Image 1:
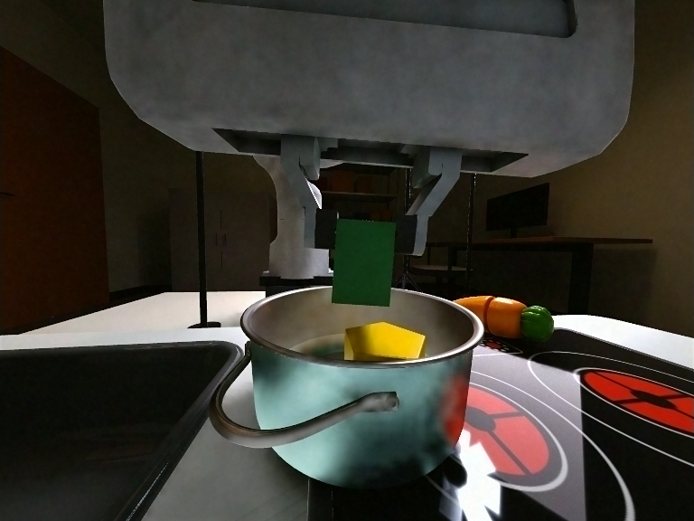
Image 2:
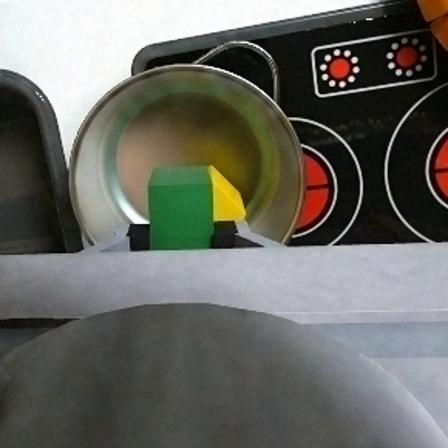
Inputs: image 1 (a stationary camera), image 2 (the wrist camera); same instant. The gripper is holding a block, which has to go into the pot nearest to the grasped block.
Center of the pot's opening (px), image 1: (358, 304)
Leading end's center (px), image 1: (357, 296)
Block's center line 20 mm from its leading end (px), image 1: (360, 259)
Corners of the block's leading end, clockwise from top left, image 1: (334, 288), (375, 291), (389, 306), (331, 303)
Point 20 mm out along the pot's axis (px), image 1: (359, 270)
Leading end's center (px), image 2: (181, 203)
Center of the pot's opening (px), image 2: (184, 185)
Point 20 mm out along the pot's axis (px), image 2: (182, 197)
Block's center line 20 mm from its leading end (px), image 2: (181, 215)
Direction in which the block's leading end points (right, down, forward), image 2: [0.05, -0.16, 0.99]
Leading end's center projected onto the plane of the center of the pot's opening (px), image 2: (182, 199)
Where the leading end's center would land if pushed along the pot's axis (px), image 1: (357, 308)

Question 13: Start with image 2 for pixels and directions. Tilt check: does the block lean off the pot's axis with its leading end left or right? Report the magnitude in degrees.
2.7° left

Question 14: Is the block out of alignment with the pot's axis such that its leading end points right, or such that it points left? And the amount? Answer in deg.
2.7° left

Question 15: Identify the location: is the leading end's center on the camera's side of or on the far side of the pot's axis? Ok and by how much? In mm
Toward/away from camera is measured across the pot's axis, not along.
7 mm to the far side

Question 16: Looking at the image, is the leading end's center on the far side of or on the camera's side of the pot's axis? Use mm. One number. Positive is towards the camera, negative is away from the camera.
-7
